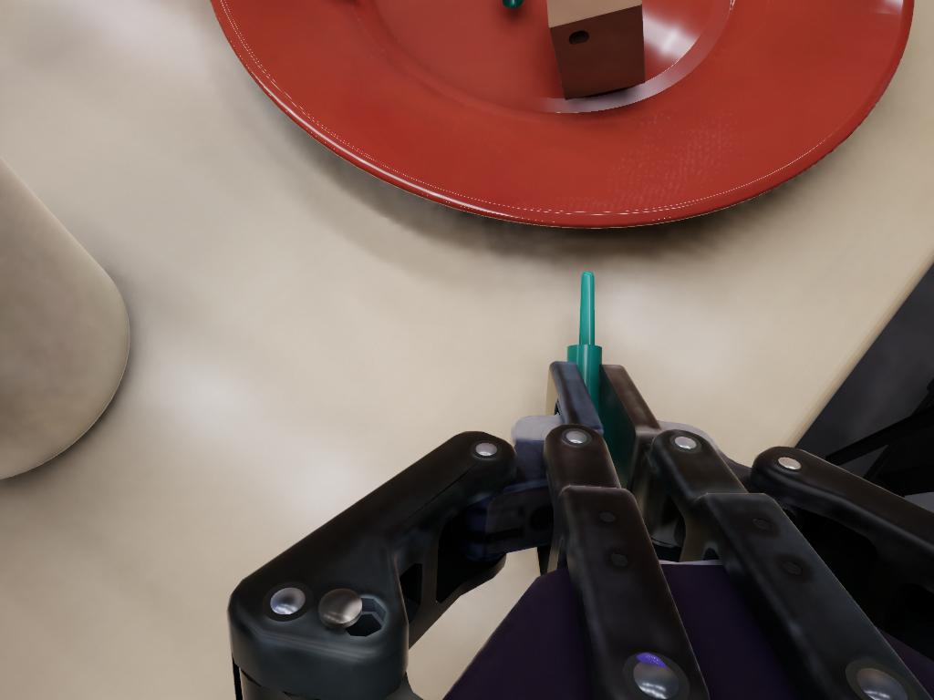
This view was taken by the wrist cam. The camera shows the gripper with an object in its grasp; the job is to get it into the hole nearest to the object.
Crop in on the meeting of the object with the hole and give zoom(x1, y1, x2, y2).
zoom(310, 0, 780, 470)
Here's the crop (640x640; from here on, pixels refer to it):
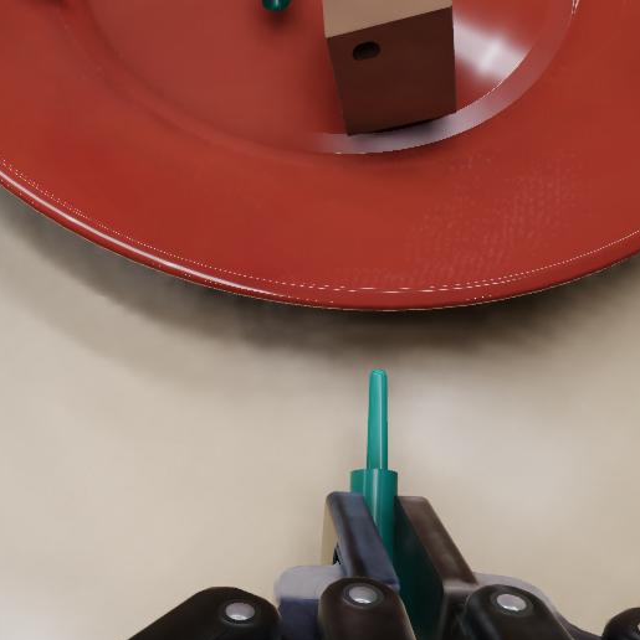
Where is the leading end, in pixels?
(378, 370)
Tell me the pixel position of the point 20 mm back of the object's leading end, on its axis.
(376, 463)
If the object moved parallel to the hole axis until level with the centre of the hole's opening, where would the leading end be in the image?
(350, 54)
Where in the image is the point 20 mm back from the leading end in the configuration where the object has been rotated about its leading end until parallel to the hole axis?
(386, 460)
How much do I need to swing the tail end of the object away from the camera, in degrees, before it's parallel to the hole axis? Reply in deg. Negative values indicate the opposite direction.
-7
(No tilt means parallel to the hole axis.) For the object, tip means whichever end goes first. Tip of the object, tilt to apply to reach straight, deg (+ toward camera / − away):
-7°
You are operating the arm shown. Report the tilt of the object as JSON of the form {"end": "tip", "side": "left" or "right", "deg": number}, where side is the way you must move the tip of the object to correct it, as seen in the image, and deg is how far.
{"end": "tip", "side": "left", "deg": 6}
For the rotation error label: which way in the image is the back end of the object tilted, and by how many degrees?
Left, 6°
